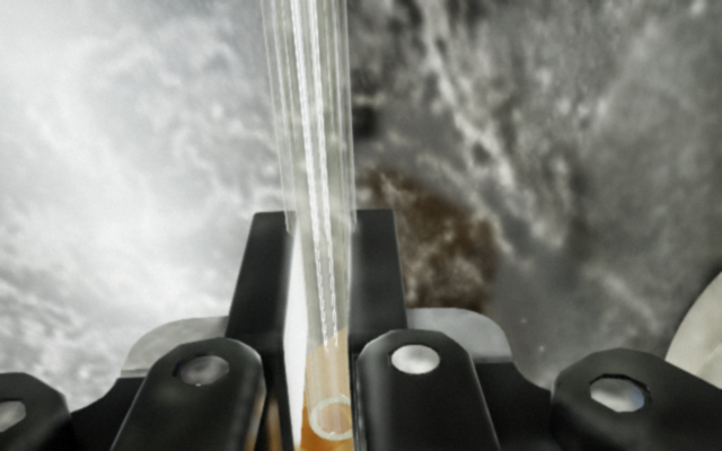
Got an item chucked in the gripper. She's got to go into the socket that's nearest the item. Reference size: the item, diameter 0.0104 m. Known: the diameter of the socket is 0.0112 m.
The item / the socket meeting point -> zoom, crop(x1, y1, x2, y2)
crop(240, 241, 450, 451)
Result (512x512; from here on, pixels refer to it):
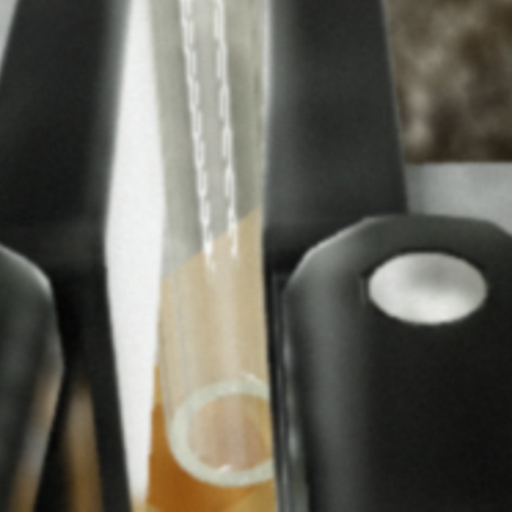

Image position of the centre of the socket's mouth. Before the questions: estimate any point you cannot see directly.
(192, 453)

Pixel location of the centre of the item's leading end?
(236, 433)

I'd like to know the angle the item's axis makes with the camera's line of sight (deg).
40°

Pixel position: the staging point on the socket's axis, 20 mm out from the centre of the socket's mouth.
(197, 263)

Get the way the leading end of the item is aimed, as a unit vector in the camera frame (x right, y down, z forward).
[0.03, 0.82, 0.57]

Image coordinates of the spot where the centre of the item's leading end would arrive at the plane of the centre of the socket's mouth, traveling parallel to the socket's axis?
(235, 452)

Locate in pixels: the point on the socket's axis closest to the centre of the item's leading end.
(193, 434)

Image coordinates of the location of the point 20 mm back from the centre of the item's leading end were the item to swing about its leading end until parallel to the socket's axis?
(245, 238)

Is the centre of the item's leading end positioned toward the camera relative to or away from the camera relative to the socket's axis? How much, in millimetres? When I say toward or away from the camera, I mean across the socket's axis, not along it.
Away, 0.2 mm

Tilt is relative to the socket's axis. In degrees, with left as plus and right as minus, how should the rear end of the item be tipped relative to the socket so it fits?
-5°

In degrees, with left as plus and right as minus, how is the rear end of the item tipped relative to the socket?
+5°
